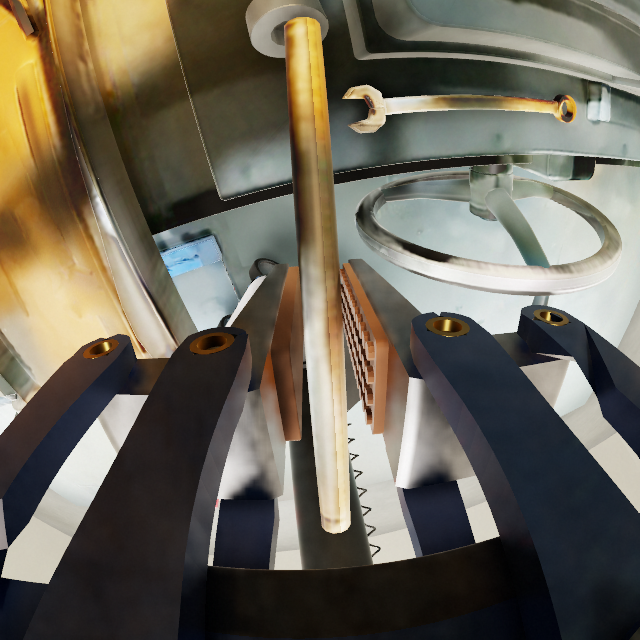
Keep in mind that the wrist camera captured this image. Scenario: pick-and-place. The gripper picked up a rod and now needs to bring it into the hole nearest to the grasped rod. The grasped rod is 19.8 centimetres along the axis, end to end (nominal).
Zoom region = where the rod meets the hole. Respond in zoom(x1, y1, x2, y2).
zoom(220, 0, 390, 170)
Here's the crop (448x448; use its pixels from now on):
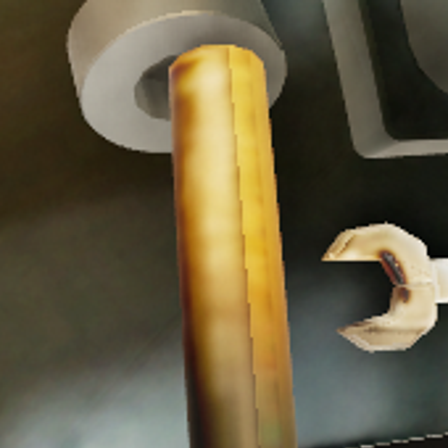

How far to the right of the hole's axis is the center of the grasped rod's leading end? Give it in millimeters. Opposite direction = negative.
4.8

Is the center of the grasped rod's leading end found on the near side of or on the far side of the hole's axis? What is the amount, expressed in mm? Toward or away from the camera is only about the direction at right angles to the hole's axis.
5.1 mm to the near side

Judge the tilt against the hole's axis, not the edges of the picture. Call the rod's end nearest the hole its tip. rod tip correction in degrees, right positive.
-11

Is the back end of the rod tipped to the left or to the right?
left

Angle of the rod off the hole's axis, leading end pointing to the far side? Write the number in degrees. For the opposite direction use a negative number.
-7

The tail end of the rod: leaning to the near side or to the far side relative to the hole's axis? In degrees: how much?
7 degrees to the far side

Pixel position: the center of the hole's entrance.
[184, 87]

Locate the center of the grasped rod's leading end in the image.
[216, 72]

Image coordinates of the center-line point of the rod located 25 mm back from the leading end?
[226, 212]

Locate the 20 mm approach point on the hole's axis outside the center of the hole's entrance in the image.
[214, 177]

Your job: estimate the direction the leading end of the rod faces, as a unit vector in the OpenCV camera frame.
[-0.07, -0.97, -0.22]

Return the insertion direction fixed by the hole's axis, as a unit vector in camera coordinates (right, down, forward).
[-0.23, -0.97, -0.07]

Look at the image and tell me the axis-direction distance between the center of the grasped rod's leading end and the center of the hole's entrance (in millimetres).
4.1

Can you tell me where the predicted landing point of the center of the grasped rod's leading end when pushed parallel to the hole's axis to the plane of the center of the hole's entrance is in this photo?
[210, 55]
